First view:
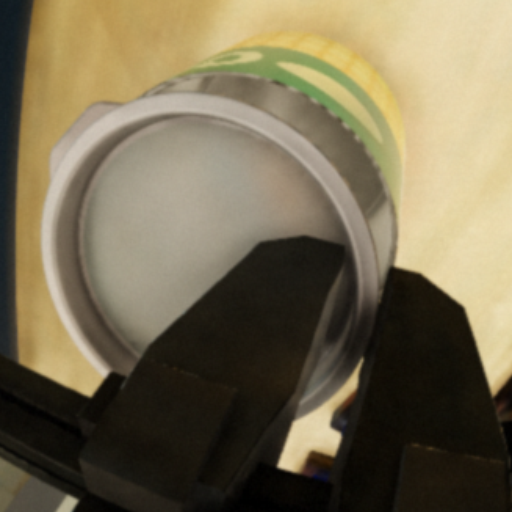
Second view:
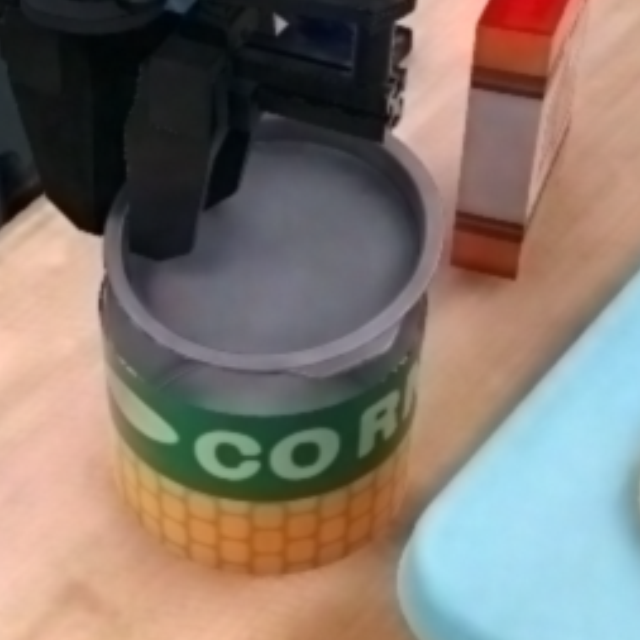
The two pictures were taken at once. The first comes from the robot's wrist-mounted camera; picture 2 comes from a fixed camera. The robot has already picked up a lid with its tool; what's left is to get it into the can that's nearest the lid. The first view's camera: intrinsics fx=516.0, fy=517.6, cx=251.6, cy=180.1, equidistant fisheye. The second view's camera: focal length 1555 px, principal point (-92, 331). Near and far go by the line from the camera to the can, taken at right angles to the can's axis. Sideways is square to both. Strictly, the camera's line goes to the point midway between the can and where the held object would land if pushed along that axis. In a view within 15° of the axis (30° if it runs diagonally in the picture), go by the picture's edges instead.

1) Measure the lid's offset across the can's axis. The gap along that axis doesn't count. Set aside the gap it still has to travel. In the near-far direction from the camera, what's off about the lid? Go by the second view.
It's too far from the camera.
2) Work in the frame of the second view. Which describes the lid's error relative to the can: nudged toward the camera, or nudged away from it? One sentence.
It's nudged away from the camera.
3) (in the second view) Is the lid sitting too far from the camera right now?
Yes
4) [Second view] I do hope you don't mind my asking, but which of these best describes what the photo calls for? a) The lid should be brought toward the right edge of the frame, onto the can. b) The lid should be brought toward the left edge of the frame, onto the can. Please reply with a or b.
b
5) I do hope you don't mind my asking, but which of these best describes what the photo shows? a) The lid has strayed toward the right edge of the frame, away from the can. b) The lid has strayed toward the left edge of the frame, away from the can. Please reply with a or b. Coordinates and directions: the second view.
a
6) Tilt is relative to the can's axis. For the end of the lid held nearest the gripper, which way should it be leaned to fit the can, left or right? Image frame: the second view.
right
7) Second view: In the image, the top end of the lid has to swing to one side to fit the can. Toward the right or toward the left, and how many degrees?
Toward the right, 4°
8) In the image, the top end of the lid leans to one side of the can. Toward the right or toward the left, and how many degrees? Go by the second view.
Toward the left, 4°
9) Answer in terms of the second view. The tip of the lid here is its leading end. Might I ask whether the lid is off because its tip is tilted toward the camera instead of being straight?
No
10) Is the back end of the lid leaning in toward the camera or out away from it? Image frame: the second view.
toward
